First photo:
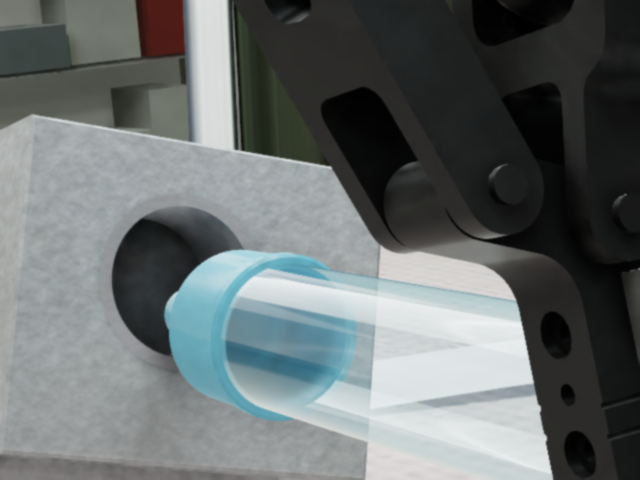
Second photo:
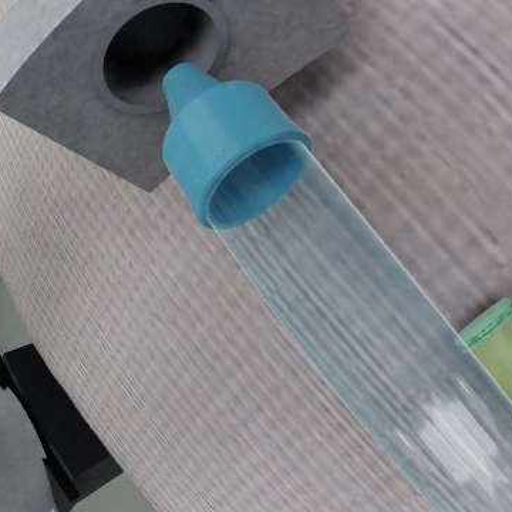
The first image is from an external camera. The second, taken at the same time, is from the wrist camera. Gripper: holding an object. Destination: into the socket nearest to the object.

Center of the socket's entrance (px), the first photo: x=183, y=281
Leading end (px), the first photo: x=185, y=313
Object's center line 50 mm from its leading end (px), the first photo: x=292, y=339
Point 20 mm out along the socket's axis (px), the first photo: x=219, y=274
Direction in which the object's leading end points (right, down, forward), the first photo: [-0.51, -0.07, 0.86]
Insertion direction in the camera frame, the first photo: [-0.47, 0.10, 0.87]
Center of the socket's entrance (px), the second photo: x=161, y=56
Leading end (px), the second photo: x=178, y=76
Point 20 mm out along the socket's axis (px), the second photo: x=179, y=92
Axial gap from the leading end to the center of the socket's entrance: 0.004 m
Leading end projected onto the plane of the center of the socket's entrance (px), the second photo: x=175, y=70
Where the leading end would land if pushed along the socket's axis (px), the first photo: x=179, y=314
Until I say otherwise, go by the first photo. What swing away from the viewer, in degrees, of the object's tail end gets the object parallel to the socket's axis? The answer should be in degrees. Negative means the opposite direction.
-1
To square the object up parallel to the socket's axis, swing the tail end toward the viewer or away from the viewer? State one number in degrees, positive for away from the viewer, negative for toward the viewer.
-1
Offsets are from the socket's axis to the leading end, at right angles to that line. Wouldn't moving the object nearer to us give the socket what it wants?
No
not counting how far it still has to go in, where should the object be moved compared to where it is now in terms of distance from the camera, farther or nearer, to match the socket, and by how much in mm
farther, 2 mm
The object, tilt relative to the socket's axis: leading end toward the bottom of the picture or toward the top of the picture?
Up
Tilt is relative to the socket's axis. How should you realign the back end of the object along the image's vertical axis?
Tilt it up
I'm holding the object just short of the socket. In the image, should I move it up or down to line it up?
up
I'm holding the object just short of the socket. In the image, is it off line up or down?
down
